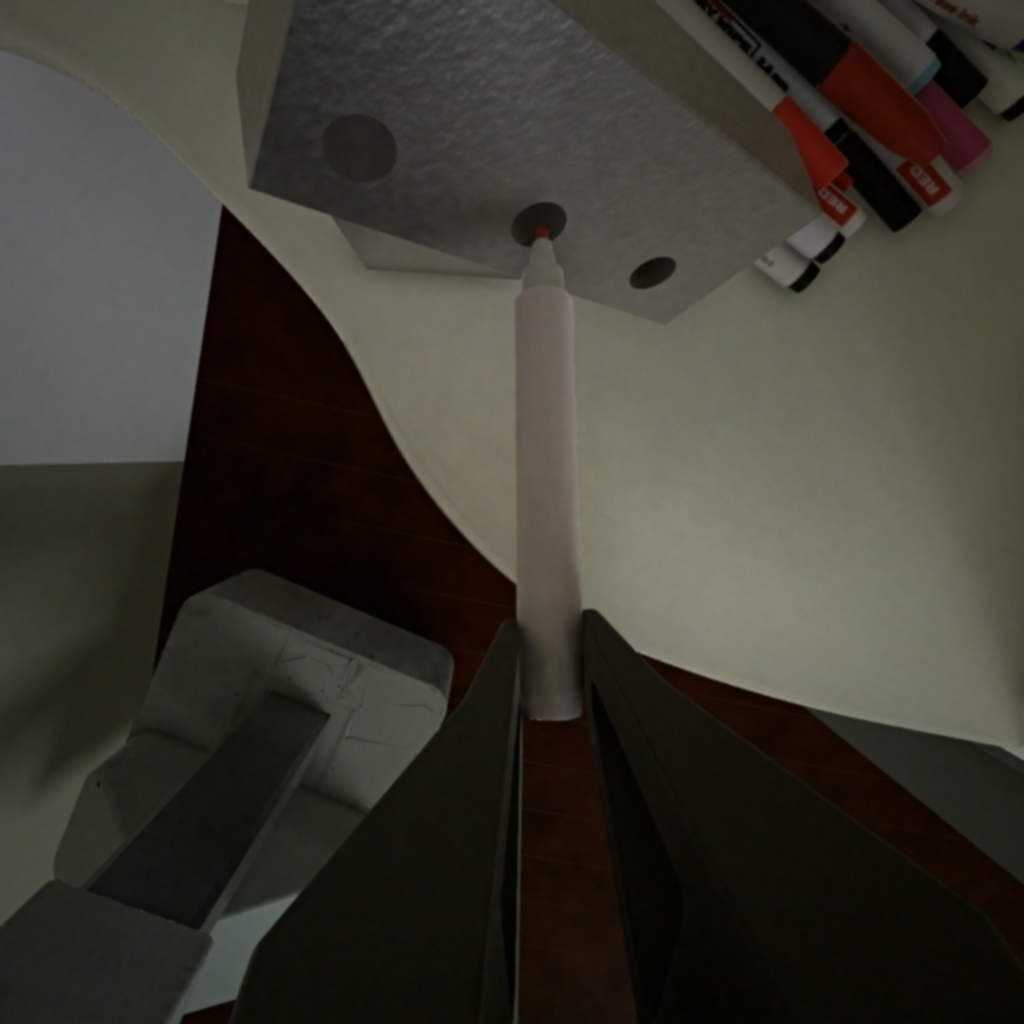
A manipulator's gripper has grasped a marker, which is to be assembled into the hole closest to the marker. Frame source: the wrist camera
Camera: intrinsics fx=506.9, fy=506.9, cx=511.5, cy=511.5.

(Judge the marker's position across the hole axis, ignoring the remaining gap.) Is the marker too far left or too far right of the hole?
right

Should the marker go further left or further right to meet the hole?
left

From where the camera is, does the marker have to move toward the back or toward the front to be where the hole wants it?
back

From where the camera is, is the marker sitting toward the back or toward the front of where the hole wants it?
front

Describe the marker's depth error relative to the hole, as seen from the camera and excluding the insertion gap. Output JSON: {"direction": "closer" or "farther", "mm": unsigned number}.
{"direction": "closer", "mm": 3.3}

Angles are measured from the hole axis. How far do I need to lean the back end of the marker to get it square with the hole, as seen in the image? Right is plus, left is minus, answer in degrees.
11°

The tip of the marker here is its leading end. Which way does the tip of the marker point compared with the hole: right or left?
Right

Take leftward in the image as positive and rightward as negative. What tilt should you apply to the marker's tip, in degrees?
11°

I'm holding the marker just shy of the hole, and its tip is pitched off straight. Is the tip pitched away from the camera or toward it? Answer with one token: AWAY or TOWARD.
AWAY

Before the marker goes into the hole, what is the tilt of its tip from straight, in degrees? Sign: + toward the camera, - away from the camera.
-3°

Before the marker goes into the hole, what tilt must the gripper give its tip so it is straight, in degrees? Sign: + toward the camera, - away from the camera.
+3°
